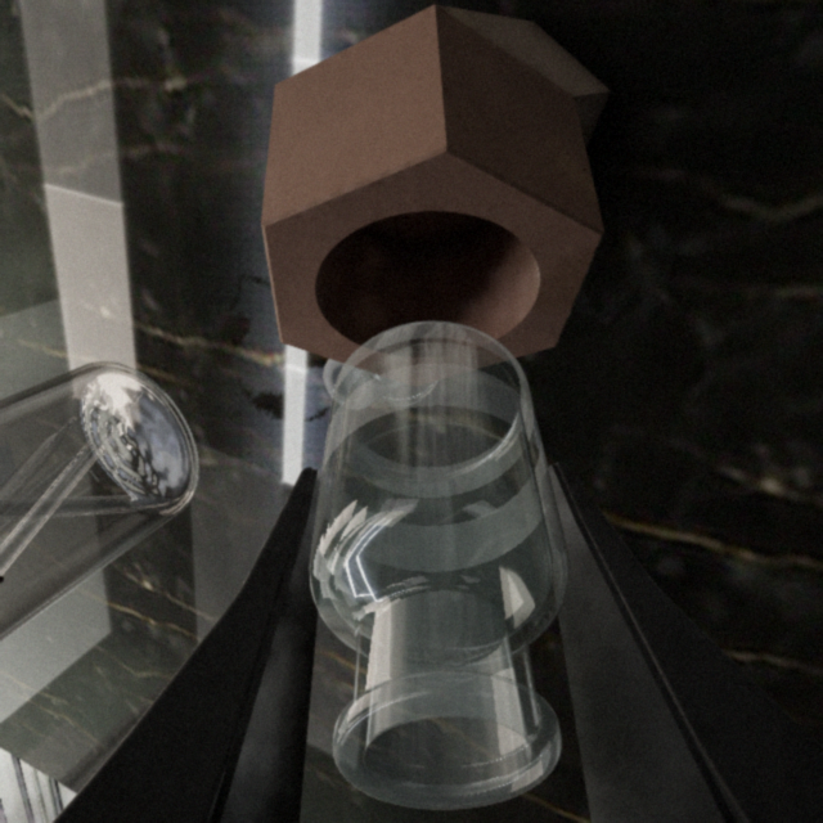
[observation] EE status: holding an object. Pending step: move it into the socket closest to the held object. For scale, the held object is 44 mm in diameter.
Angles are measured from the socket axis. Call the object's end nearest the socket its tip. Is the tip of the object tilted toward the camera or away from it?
away

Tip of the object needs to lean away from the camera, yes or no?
No

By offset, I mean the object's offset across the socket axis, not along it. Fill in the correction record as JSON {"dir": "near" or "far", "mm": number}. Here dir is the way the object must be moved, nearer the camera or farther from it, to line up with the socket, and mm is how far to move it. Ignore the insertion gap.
{"dir": "near", "mm": 25}
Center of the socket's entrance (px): (427, 294)
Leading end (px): (430, 399)
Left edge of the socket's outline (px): (316, 300)
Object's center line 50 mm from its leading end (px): (439, 576)
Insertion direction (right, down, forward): [-0.03, -0.87, 0.50]
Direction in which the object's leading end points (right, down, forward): [-0.01, -0.62, 0.79]
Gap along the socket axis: 10 mm
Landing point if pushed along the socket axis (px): (428, 363)
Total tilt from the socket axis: 22°
